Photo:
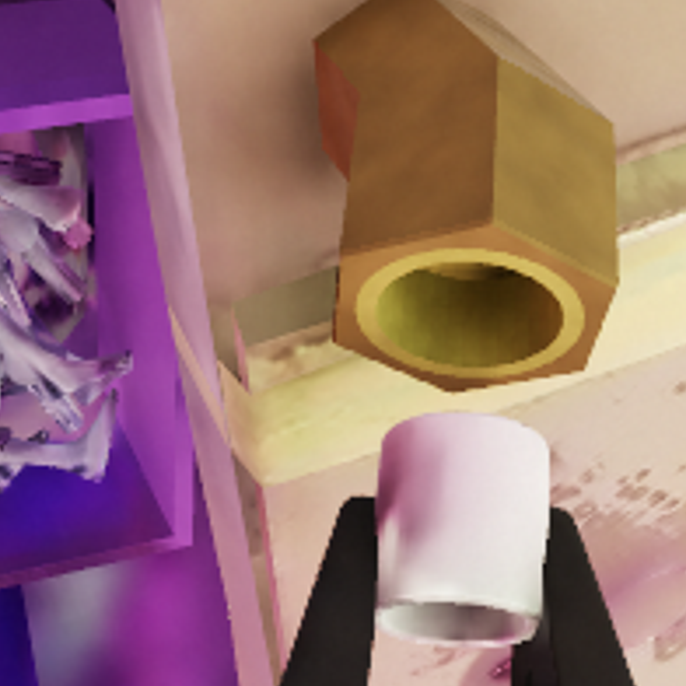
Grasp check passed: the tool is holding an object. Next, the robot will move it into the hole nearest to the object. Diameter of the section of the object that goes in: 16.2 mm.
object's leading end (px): [464, 445]
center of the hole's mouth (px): [469, 317]
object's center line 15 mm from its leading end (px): [456, 596]
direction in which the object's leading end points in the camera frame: [0.07, -0.87, 0.49]
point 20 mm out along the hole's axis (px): [458, 513]
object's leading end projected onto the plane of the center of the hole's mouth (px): [469, 366]
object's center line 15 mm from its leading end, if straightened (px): [455, 592]
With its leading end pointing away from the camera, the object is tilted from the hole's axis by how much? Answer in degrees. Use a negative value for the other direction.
-4.2
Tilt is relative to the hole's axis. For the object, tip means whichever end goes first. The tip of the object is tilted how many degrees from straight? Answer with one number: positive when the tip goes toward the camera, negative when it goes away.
+4.2°
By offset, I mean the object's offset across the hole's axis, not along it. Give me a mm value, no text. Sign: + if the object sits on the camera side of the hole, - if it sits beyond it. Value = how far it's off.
-8.6
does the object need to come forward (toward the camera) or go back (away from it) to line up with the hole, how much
forward, 8.6 mm
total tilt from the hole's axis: 4.2°
